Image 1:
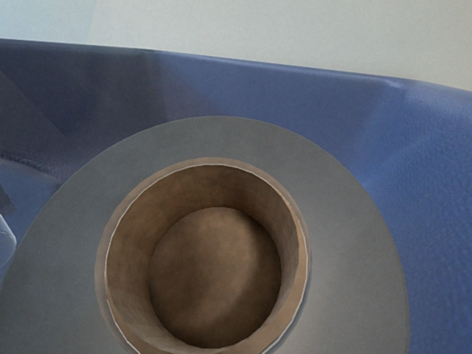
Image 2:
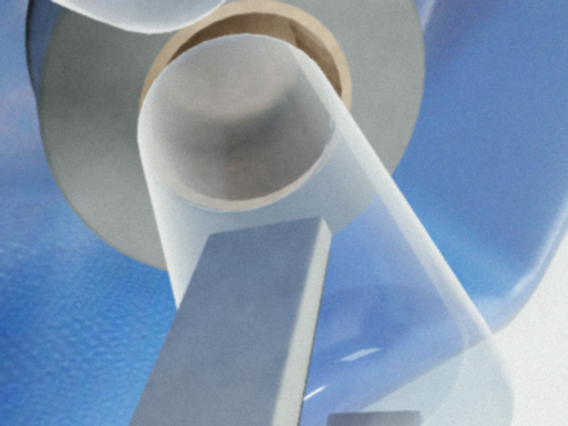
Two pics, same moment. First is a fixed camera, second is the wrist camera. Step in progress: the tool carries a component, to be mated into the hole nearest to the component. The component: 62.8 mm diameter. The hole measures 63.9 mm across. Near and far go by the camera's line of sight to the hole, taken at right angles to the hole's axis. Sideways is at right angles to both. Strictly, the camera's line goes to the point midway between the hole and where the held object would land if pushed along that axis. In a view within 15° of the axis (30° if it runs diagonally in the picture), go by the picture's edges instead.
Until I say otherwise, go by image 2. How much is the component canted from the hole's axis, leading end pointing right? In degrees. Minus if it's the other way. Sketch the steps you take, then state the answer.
Leading end at [239, 130]
50 mm back along its center line: [277, 219]
If it were straight, that would be at [297, 208]
The difference has a component of 19.7 px left
At about 3.76 px/mm, that's 19.7 / 3.76 = 5.2 mm
Its tail end leans asin(5.2 / 50) = 6° that way, so its leading end points right
So: 6

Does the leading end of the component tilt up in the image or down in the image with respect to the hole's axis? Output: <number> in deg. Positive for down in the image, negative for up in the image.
-3

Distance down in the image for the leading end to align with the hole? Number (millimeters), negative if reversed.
-2.7
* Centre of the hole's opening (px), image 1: [204, 236]
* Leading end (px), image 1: [208, 247]
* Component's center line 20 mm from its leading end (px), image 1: [201, 229]
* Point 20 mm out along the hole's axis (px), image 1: [194, 209]
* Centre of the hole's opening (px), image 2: [250, 113]
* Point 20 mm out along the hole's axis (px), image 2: [271, 139]
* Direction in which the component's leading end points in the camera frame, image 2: [-0.25, -0.55, 0.79]
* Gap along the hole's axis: 5.0 mm
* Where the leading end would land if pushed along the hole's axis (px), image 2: [234, 123]
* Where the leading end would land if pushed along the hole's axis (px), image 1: [210, 252]
